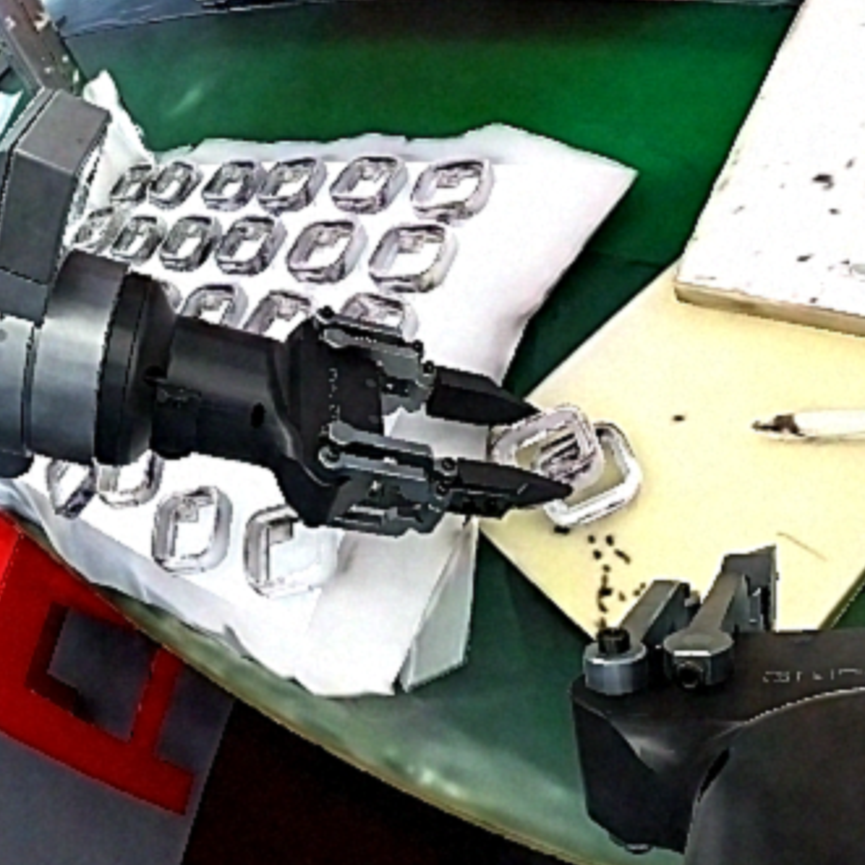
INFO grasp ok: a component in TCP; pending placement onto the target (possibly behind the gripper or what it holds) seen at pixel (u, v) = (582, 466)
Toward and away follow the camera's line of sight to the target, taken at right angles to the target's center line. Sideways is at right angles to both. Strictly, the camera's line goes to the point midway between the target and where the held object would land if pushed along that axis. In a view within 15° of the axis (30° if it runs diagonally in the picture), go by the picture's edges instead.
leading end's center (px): (550, 462)
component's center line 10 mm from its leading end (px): (542, 450)
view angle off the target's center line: 30°
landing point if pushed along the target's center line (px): (556, 471)
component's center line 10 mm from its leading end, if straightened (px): (543, 452)
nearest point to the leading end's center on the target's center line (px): (576, 457)
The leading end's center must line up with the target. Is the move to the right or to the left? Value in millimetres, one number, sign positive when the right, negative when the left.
11.8
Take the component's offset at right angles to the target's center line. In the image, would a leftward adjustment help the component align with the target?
No
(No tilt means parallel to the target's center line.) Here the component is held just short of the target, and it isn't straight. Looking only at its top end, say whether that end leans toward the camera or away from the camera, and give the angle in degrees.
Away from the camera, 7°
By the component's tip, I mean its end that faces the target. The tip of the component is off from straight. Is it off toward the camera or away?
toward
